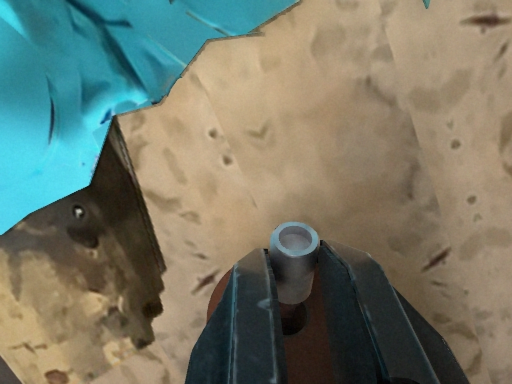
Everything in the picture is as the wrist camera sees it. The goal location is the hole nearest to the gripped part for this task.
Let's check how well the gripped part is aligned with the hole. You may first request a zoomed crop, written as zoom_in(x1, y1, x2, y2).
zoom_in(170, 154, 400, 384)
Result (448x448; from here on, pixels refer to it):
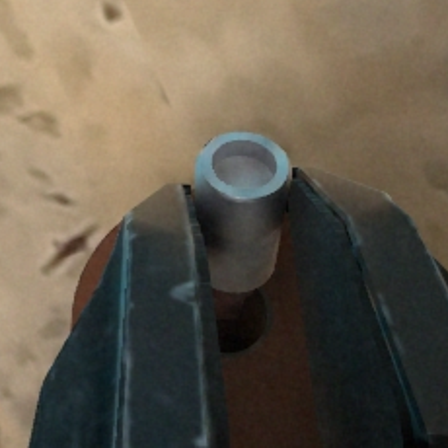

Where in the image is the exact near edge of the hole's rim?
[220, 352]

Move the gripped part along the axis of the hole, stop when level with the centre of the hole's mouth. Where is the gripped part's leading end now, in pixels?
[223, 336]

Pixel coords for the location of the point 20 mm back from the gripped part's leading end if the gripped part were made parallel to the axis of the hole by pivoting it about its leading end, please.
[232, 248]

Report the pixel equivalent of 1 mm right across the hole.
6.2

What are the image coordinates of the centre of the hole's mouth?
[225, 312]

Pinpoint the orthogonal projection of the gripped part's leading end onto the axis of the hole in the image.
[227, 293]

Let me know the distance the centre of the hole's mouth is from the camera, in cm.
13.2 cm

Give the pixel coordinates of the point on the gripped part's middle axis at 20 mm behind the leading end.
[234, 238]

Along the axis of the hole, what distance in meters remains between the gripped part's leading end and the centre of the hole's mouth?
0.0063 m

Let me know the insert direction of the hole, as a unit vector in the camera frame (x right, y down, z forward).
[0.00, 0.69, 0.72]

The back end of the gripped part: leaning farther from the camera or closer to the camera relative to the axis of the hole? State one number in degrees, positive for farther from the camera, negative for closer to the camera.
5

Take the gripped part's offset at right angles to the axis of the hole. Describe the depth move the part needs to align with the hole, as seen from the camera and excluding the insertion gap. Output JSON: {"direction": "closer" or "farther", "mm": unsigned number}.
{"direction": "farther", "mm": 4.1}

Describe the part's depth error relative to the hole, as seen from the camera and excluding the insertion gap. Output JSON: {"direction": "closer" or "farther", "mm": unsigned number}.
{"direction": "closer", "mm": 4.1}

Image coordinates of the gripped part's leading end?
[225, 317]
